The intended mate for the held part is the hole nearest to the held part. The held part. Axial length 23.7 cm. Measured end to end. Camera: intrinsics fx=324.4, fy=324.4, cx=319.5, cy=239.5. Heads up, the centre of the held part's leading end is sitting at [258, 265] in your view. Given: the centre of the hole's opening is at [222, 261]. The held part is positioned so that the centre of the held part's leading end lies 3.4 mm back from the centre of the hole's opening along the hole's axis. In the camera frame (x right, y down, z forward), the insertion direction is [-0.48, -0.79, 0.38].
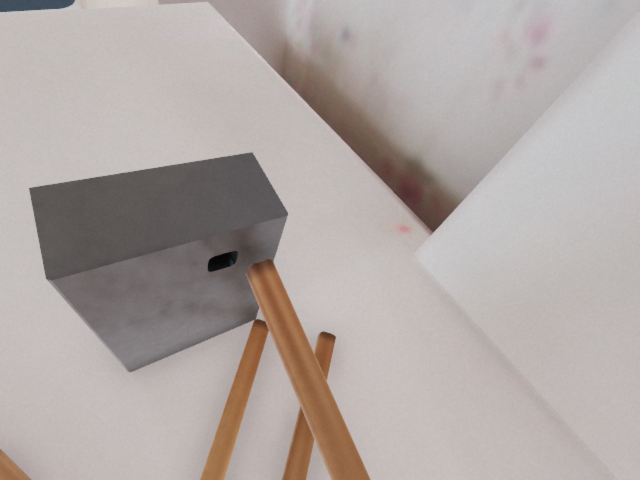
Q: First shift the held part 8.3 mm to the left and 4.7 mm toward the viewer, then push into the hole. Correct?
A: No. Swing the held part's back end 3 degrees to the right and 8 degrees toward the viewer, pivoting on its leading end. Then make that move, and slide it straight in.
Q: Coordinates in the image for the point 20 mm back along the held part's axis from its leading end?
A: [285, 329]
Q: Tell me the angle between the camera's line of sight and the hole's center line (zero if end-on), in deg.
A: 63 degrees
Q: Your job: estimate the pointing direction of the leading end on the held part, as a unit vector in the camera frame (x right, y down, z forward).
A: [-0.43, -0.86, 0.26]
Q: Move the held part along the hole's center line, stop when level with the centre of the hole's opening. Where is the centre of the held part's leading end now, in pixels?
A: [253, 255]
